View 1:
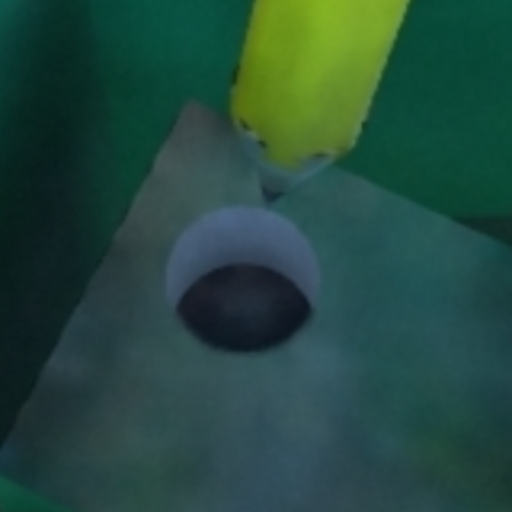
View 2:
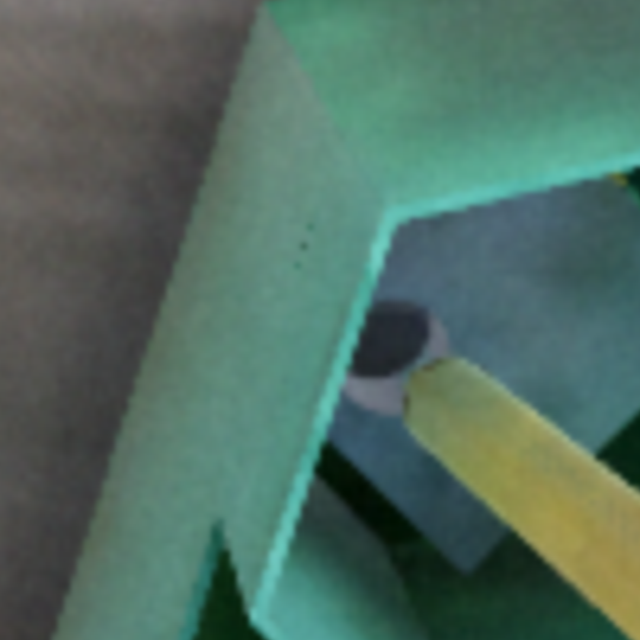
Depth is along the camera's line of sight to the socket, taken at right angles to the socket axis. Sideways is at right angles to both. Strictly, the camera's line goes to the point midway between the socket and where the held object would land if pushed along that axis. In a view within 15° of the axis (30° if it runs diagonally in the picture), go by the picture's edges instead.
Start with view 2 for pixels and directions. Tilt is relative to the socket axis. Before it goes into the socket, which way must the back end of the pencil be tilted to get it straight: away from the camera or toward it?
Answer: The back end must be tilted 3° away from the camera.

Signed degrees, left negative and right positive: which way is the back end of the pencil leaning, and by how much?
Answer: +5°

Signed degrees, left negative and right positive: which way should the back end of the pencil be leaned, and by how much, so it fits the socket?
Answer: -5°

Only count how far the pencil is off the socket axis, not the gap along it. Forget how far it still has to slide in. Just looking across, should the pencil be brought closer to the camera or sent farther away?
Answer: farther away
